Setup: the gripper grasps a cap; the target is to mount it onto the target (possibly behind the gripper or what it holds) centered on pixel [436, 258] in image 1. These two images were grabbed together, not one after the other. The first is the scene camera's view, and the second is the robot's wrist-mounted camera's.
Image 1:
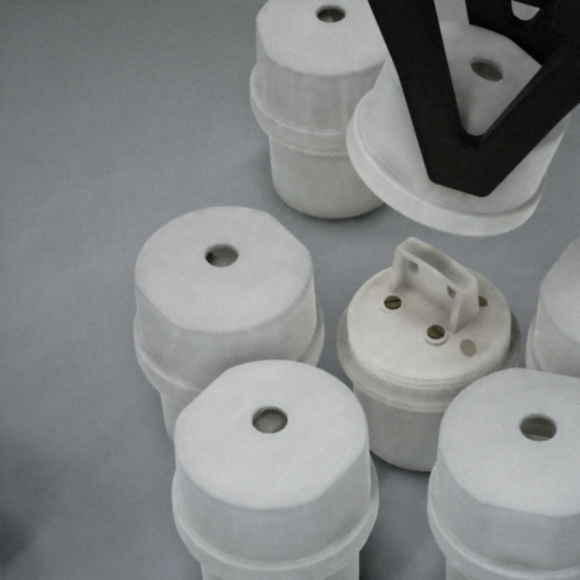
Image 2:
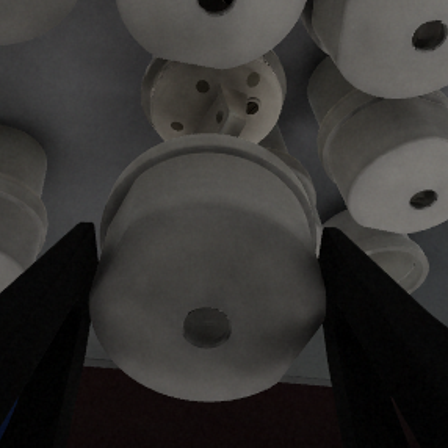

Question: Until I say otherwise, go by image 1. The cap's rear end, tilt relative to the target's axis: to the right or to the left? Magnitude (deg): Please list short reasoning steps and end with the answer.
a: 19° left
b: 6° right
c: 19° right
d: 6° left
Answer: Leading end at (442, 164)
30 mm back along its center line: (486, 72)
If it were straight, that would be at (445, 69)
The difference has a component of 41.5 px to the right
At about 4.25 px/mm, that's 41.5 / 4.25 = 9.8 mm
Its rear end leans asin(9.8 / 30) = 19° that way, so its leading end points to the left
Final answer: c

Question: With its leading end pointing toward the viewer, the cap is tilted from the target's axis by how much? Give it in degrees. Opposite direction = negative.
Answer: 3

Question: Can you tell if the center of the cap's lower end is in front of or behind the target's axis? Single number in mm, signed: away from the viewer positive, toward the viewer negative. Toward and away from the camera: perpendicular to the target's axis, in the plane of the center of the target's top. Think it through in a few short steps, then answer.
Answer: Image 1: leading end at (442, 164), target at (436, 258)
Image 2: leading end at (208, 229), target at (218, 150)
Let g be the gap along the axis, d the offset away from image 1's camera, and s the offset to the right in image 1
s ≈ 1.0 mm
In image 1 it looks 23.2 mm out along the axis: 0.71 g + 0.7 d = 23.2
In image 2 it looks -6.0 mm across the axis (right is positive): -1.0 d - 0.07 s = -6.0
Solving: g = 26.8 mm, d = 5.9 mm
Final answer: 5.9

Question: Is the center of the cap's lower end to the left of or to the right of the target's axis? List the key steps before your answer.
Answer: Leading end at (442, 164), target at (436, 258)
Gap along the axis ≈ 26.8 mm
Pushed straight on, it lands at (440, 242)
Its miss has a component of 4.0 px to the right
Scale that way ≈ 3.91 px/mm
Offset = 4.0 / 3.91 = 1.0 mm
Final answer: right
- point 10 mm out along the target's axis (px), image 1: (436, 229)
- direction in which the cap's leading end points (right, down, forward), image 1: [-0.29, 0.68, 0.67]
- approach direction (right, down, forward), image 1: [0.04, 0.70, 0.71]
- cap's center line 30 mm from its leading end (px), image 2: (206, 323)
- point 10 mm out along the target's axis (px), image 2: (223, 175)
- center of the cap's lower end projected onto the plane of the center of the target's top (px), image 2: (197, 152)
